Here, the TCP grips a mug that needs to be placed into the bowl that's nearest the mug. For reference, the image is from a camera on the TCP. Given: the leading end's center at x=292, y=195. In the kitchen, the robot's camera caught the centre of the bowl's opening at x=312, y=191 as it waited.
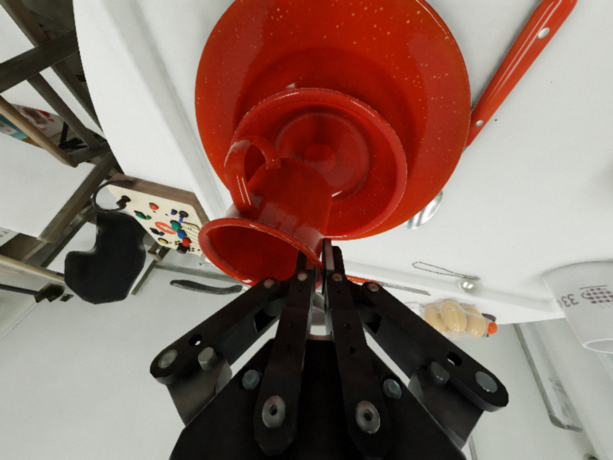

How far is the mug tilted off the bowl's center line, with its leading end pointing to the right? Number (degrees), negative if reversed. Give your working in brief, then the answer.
Leading end at x=292, y=195
50 mm back along its center line: x=275, y=233
If it were straight, that would be at x=277, y=235
The difference has a component of 2.8 px to the left
At about 1.24 px/mm, that's 2.8 / 1.24 = 2.3 mm
Its rear end leans asin(2.3 / 50) = 3° that way, so its leading end points to the right
So: 3
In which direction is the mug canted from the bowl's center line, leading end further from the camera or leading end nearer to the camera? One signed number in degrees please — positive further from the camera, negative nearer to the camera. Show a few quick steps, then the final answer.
If it were straight, the mug would be seen about 44° from end-on
It's seen about 42° from end-on
Its rear end leans 44 - 42 = 2° nearer to the camera, so its leading end points further from the camera
So: 2
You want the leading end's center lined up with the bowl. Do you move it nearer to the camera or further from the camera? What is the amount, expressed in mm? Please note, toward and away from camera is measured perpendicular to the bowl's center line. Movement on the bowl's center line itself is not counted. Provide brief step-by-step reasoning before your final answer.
Leading end at x=292, y=195, bowl at x=312, y=191
Gap along the axis ≈ 5.9 mm
Pushed straight in, it lands at x=293, y=191
Its miss has a component of 5.6 px further from the camera
Scale that way ≈ 0.76 px/mm
Offset = 5.6 / 0.76 = 7.4 mm
So: 7.4 mm nearer
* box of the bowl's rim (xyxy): [234, 97, 401, 238]
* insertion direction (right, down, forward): [0.20, -0.78, 0.60]
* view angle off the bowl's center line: 42 degrees
